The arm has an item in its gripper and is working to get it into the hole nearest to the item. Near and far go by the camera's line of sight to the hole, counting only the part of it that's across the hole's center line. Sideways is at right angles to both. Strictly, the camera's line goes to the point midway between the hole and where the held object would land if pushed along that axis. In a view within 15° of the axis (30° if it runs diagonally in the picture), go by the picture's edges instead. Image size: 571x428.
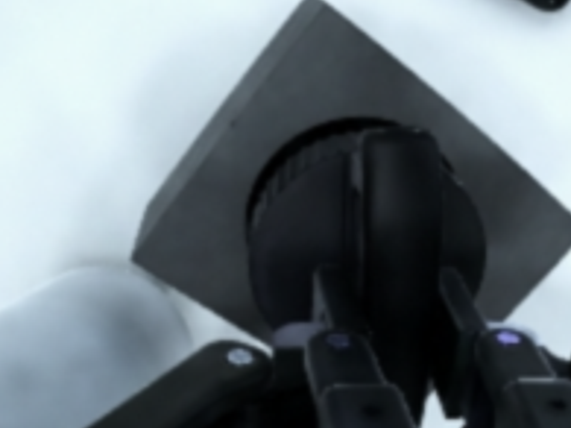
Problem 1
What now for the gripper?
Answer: Tilt the item's rear end 2 degrees away from the viewer, pivoting on its leading end. Then push it straight in.
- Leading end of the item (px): (360, 236)
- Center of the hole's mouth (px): (356, 225)
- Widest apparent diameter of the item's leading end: 217 px
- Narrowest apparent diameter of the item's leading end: 198 px
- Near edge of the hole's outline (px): (316, 124)
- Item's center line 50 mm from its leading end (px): (386, 315)
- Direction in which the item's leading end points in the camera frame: [-0.01, -0.41, 0.91]
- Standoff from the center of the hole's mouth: 10.5 mm
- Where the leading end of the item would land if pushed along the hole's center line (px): (354, 223)
